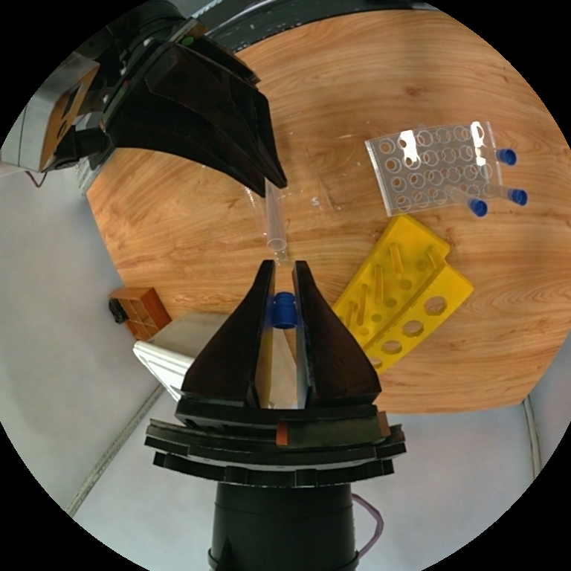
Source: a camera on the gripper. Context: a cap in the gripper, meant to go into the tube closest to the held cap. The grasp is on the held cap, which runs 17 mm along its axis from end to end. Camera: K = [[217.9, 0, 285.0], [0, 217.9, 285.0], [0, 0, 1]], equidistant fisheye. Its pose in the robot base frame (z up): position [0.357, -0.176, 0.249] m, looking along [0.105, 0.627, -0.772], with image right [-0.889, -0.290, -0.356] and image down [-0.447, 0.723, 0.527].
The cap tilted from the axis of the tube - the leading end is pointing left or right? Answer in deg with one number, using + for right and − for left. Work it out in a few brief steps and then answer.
Leading end at (284, 294)
10 mm back along its center line: (284, 313)
If it were straight, that would be at (285, 313)
The difference has a component of 1.4 px left
At about 2.0 px/mm, that's 1.4 / 2.0 = 0.7 mm
Its back end leans asin(0.7 / 10) = 4° that way, so its leading end points right
So: 4

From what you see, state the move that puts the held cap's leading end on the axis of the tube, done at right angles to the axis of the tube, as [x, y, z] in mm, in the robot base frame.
[1.4, 4.5, -1.2]

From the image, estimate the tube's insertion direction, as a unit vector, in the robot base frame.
[0.51, -0.36, -0.78]

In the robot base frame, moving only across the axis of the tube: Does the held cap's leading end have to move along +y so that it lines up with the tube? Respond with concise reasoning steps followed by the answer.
Move right ≈ -2.2 mm, along [-0.85, -0.33, -0.41]
Move farther from the camera ≈ 4.3 mm, along [-0.11, 0.87, -0.48]
y: -2.2 × -0.33 + 4.3 × 0.87 = 4.5 mm
So: Yes

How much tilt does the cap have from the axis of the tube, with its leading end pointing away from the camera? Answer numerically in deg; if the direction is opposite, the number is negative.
-1

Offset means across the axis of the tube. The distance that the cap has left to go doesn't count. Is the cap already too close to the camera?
Yes

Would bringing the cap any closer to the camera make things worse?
Yes
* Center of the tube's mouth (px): (276, 245)
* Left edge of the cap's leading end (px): (273, 295)
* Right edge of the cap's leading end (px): (295, 294)
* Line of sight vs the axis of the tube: 54 degrees
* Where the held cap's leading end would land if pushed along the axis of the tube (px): (280, 240)
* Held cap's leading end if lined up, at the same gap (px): (280, 298)
